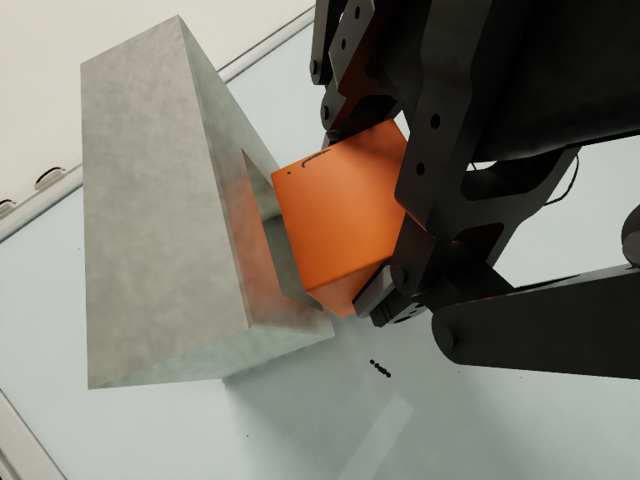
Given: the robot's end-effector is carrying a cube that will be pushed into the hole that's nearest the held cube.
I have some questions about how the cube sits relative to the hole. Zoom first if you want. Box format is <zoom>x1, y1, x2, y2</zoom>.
<zoom>190, 100, 520, 430</zoom>
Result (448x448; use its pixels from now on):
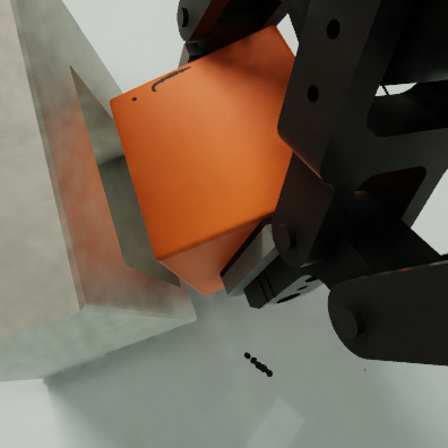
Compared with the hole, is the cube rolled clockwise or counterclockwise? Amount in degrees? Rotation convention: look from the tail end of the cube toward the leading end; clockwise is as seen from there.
Clockwise, 6°
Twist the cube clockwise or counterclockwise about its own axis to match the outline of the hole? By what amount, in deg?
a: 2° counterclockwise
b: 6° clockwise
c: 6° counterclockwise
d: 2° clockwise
c
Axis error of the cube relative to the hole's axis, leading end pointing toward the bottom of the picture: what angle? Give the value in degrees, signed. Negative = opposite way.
1
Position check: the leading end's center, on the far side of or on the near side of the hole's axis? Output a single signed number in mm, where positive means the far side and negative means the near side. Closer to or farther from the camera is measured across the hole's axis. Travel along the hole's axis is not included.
14.3
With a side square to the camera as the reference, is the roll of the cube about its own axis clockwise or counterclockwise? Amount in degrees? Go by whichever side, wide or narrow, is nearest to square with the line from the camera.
Clockwise, 27°
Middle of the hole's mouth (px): [132, 189]
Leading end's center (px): [158, 206]
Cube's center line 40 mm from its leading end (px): [282, 154]
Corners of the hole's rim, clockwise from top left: [68, 63], [136, 149], [181, 288], [124, 264]
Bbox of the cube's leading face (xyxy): [106, 98, 202, 297]
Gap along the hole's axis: 2.8 mm
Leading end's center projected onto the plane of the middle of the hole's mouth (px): [150, 209]
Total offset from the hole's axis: 16.0 mm
